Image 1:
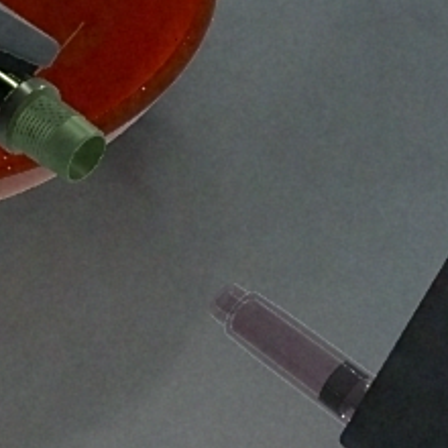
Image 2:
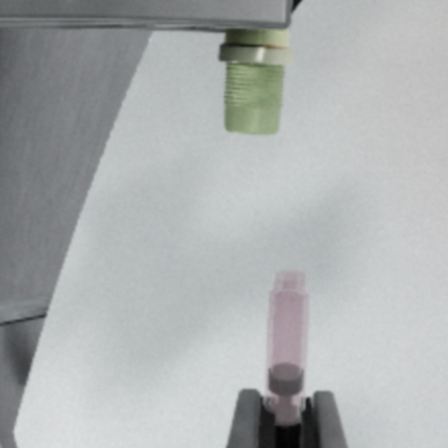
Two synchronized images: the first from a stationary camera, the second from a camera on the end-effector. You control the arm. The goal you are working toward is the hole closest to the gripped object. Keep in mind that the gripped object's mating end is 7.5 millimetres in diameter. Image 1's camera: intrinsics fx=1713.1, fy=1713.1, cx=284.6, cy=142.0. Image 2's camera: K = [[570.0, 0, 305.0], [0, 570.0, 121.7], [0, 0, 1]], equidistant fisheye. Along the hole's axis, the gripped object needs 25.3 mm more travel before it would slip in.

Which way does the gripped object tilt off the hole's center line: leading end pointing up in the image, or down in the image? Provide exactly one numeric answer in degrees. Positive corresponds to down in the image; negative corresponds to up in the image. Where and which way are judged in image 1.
-1
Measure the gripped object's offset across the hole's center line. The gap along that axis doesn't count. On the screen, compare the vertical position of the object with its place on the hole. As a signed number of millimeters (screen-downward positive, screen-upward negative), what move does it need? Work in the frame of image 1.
-4.9 mm
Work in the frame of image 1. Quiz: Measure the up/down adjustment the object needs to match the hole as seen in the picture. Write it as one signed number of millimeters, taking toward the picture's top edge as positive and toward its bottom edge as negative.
+4.9 mm
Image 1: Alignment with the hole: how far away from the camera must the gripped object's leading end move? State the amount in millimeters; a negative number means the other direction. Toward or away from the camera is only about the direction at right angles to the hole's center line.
-8.2
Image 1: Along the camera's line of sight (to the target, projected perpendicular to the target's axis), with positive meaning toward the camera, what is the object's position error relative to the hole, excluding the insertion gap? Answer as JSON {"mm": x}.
{"mm": -8.2}
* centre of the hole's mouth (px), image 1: (86, 158)
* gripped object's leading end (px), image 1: (221, 298)
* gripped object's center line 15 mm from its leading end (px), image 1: (306, 361)
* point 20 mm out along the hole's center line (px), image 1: (194, 234)
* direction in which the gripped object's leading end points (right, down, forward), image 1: [-0.77, -0.52, 0.37]
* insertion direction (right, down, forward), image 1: [-0.77, -0.51, 0.38]
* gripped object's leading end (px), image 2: (290, 275)
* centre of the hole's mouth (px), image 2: (251, 131)
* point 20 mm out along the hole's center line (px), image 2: (246, 255)
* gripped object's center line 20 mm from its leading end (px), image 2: (286, 373)
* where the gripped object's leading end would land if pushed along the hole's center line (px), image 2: (299, 129)
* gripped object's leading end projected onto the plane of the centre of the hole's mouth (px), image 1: (87, 201)
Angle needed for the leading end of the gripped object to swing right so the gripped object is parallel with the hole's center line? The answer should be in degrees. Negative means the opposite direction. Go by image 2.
1
